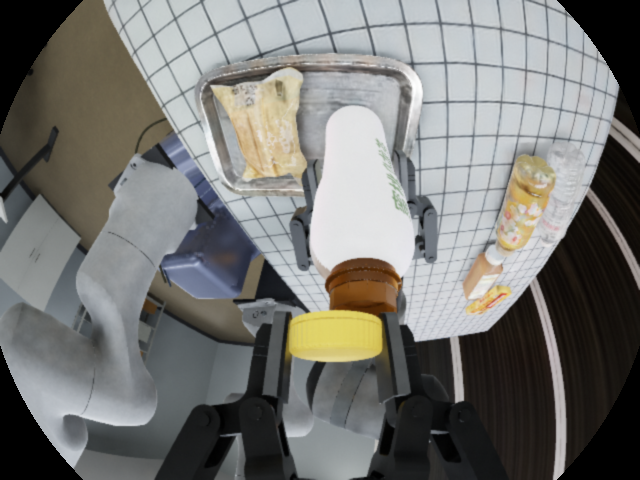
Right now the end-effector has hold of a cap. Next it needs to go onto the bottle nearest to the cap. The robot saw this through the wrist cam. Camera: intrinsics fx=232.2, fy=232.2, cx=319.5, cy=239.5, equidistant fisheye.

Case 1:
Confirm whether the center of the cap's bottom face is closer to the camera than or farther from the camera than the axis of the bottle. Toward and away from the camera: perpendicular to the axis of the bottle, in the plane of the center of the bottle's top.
closer

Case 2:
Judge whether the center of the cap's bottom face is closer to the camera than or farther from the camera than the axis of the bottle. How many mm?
closer, 11.1 mm

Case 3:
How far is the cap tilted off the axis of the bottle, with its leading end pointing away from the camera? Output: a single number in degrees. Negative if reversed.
-2

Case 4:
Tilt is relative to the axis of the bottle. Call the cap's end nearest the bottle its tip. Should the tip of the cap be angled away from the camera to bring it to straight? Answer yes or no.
yes

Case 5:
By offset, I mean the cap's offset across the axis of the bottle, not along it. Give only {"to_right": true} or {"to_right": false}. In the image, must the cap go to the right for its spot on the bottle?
{"to_right": true}

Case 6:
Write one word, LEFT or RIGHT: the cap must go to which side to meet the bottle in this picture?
RIGHT

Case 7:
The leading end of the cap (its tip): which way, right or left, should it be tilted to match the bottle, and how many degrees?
Right, 3°

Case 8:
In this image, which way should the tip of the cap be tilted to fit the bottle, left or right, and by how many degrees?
Right, 3 degrees

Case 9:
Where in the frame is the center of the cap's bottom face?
(335, 325)

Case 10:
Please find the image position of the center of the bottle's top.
(363, 314)

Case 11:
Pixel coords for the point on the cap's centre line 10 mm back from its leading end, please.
(335, 347)

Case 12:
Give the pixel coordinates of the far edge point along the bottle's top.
(361, 325)

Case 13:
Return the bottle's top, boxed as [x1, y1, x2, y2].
[329, 300, 397, 325]

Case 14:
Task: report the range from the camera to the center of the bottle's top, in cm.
11.7 cm

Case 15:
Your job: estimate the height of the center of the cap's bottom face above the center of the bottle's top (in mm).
9.8 mm

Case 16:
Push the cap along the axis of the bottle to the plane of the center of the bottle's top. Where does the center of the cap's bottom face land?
(336, 305)

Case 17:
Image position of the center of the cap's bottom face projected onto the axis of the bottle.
(363, 333)
